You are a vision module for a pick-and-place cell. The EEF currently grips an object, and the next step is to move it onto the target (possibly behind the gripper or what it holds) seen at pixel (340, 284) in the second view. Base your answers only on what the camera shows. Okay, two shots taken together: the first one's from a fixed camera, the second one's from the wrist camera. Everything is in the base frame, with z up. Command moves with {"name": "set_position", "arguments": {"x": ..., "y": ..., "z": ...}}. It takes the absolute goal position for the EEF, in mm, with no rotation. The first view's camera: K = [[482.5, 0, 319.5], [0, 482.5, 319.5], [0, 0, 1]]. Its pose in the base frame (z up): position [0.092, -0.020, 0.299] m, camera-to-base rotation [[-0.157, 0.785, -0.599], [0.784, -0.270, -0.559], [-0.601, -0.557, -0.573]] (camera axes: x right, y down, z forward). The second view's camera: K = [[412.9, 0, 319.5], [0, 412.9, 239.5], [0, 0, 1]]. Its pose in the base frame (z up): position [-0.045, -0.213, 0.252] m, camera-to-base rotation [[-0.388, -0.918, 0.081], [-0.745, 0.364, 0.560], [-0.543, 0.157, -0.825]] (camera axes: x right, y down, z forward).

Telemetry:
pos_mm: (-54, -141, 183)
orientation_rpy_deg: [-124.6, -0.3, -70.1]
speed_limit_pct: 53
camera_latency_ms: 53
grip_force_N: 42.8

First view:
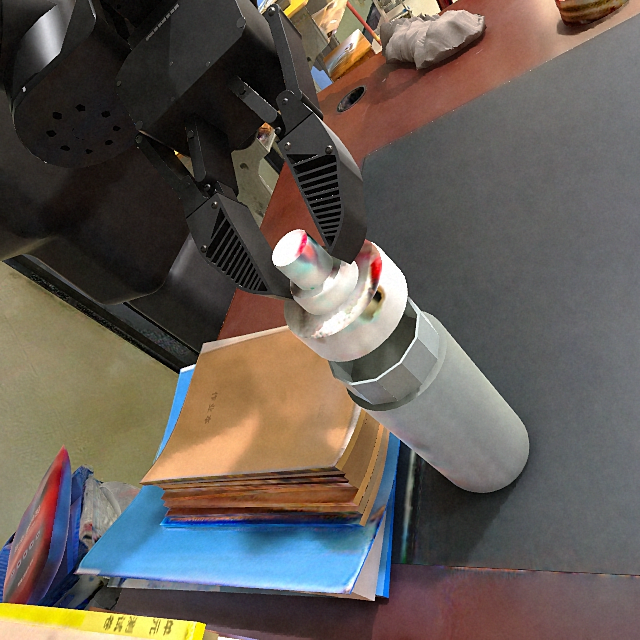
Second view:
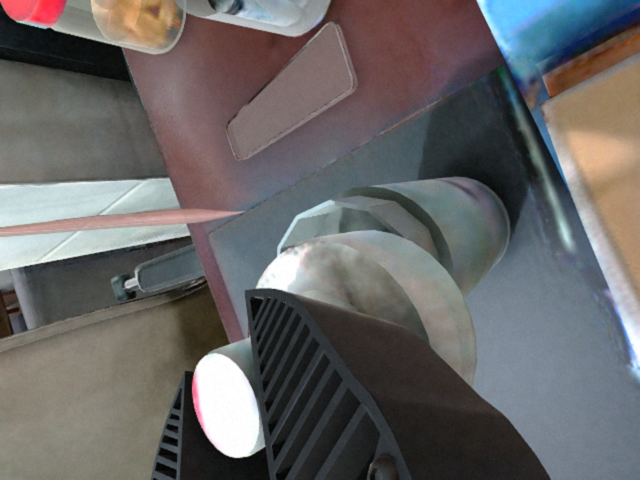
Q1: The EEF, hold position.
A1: {"name": "set_position", "arguments": {"x": -54, "y": -141, "z": 183}}
